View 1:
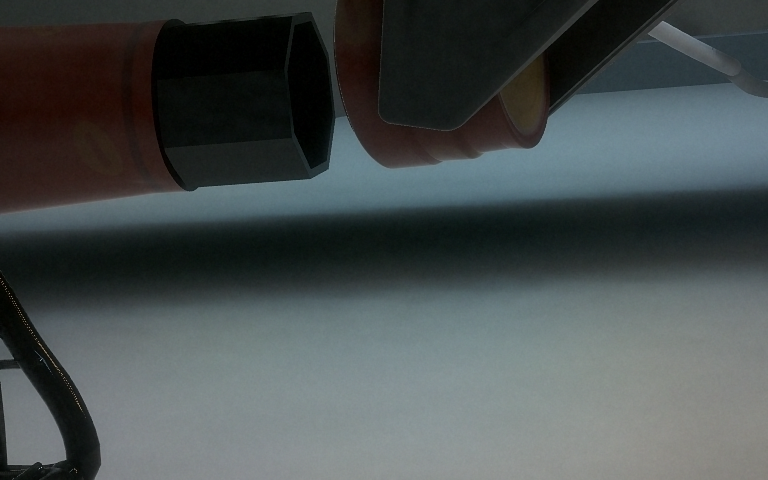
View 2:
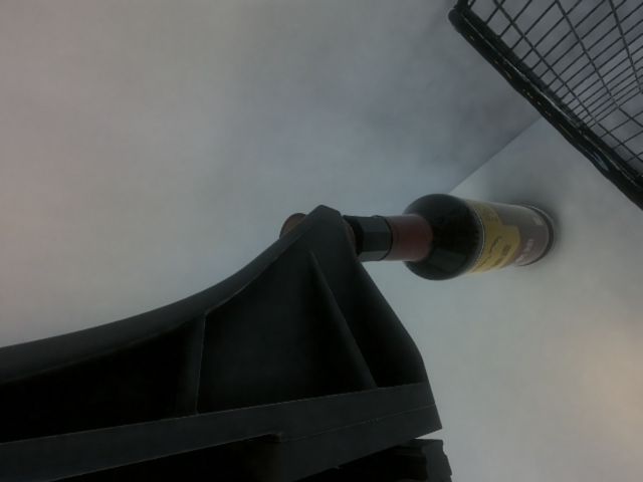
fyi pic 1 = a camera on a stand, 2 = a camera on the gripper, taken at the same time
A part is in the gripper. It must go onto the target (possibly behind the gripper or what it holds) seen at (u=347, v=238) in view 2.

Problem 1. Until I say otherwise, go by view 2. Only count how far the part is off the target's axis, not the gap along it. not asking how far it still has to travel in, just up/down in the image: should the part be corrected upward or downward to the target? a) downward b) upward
b

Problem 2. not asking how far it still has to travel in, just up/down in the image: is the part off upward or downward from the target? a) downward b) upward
a

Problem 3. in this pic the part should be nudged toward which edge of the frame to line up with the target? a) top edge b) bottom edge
a

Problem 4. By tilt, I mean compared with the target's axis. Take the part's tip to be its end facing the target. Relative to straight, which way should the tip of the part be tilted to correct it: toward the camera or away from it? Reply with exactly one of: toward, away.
toward

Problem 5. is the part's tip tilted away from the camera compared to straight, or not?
yes

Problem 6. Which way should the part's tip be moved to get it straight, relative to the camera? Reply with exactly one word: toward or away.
toward
